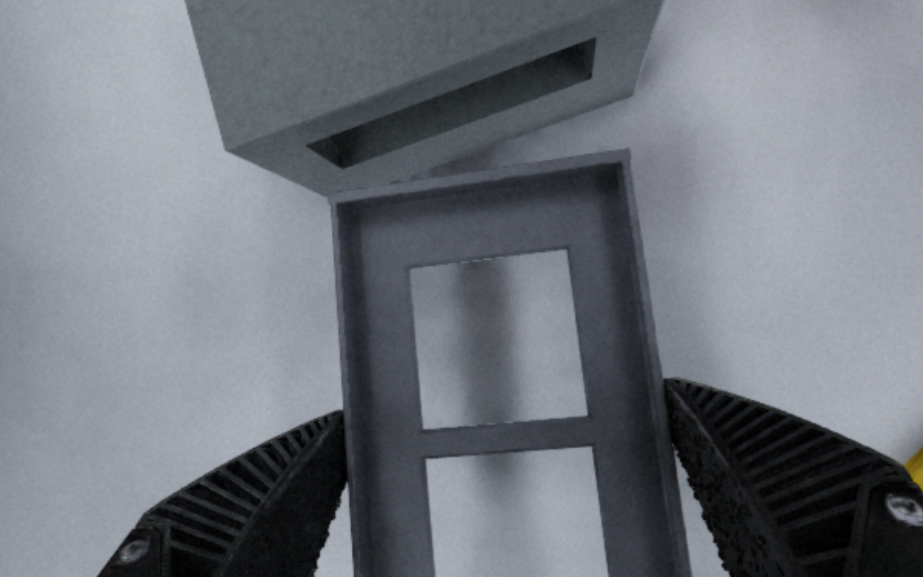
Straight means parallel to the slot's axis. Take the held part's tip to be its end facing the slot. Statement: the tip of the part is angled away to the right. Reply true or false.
true

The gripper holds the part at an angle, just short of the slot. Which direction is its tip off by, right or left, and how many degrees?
Right, 11 degrees

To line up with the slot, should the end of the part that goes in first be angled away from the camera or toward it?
toward

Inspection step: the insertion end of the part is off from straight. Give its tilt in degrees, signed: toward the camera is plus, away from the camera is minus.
-3°
